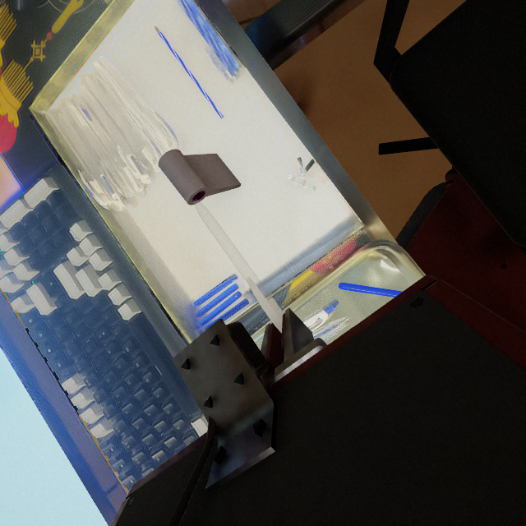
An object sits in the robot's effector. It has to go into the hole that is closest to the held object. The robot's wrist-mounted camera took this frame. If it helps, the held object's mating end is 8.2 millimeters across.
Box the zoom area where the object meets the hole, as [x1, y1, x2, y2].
[140, 140, 240, 240]
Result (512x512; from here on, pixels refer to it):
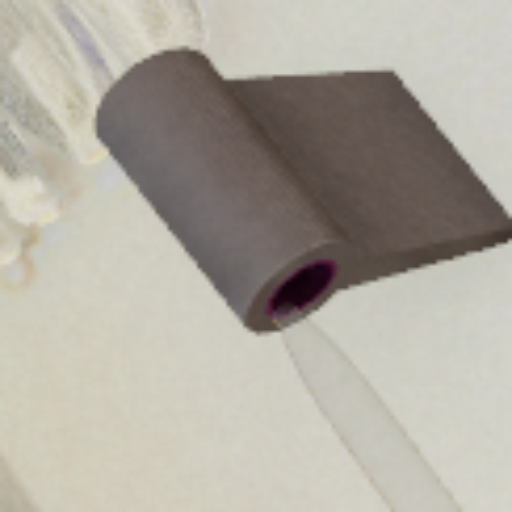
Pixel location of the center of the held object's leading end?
(283, 311)
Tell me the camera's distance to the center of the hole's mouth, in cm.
24.3 cm
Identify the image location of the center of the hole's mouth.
(302, 288)
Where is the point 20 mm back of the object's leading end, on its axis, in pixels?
(350, 404)
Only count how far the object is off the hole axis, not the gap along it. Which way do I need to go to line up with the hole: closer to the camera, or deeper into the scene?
Deeper into the scene.
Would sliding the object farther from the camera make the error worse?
No
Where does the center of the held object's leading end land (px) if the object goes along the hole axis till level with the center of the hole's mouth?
(274, 299)
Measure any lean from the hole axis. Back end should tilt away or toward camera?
away
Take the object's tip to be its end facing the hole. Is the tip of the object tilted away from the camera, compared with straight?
Yes
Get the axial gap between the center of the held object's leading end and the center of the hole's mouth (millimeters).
2
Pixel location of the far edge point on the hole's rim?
(311, 300)
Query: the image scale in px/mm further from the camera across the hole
2.5
